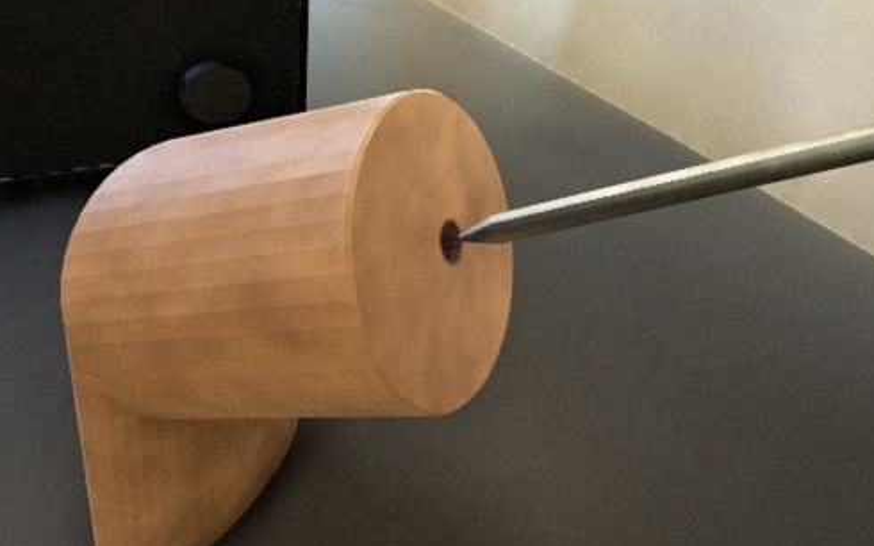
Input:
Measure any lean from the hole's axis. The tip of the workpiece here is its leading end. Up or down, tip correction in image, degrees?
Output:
Up 6°
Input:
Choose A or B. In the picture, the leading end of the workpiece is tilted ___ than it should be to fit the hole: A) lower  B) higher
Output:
A
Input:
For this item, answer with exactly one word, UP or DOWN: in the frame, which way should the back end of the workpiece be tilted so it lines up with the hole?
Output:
DOWN
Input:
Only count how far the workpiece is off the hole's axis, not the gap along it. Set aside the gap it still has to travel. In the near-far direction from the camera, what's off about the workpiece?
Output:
It's too far from the camera.
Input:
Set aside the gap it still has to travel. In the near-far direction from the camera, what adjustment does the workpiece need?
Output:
Move it nearer the camera.
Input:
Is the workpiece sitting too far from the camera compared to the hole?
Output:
Yes
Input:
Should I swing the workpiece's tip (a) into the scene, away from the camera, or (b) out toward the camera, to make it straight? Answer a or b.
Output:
b
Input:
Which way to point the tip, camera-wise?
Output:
Toward the camera.
